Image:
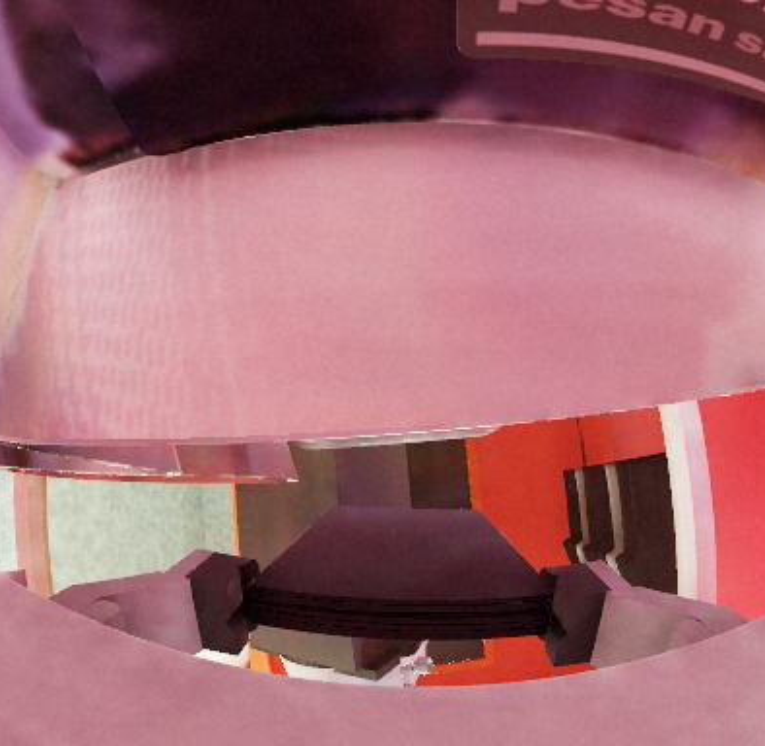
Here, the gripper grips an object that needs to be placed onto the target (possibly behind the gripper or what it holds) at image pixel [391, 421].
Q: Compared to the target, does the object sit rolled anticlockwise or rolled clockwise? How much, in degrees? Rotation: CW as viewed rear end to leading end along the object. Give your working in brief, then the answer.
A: Across its leading end, its midline runs from [297, 530] to [510, 537]
Matched to the target, that would run from [297, 531] to [510, 537]
So it's rolled about 1° anticlockwise
Final answer: Anticlockwise, 1 degree
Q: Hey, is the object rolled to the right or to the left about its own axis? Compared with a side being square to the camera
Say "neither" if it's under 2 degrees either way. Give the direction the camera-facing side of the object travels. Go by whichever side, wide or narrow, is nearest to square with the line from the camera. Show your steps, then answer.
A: Across its leading end, its midline runs from [297, 530] to [510, 537]
Square to the camera, that would run from [297, 531] to [510, 537]
So it's rolled about 1° to the left
Final answer: neither
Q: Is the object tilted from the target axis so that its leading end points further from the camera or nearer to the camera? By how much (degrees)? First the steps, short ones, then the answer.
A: If it were straight, the object would be seen about 97° from end-on
It's seen about 105° from end-on
Its rear end leans 105 - 97 = 8° further from the camera, so its leading end points nearer to the camera
Final answer: Nearer, 8 degrees
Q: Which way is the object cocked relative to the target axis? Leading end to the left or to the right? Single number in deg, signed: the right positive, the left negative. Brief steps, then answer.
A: Leading end at [403, 537]
10 mm back along its center line: [402, 567]
If it were straight, that would be at [406, 568]
The difference has a component of 3.5 px to the left
At about 3.22 px/mm, that's 3.5 / 3.22 = 1.1 mm
Its rear end leans asin(1.1 / 10) = 6° that way, so its leading end points to the right
Final answer: 6
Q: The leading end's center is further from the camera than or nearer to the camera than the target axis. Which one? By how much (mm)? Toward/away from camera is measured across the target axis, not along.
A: Hard to tell from this view: somewhere between 18.0 mm nearer and 1.0 mm nearer. A closer look or another angle would help.
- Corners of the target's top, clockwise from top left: [128, 375], [637, 334], [491, 435], [303, 450]
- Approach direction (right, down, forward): [-0.09, -0.96, 0.28]
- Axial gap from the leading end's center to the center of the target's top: 37.9 mm
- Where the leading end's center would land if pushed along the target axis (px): [393, 418]
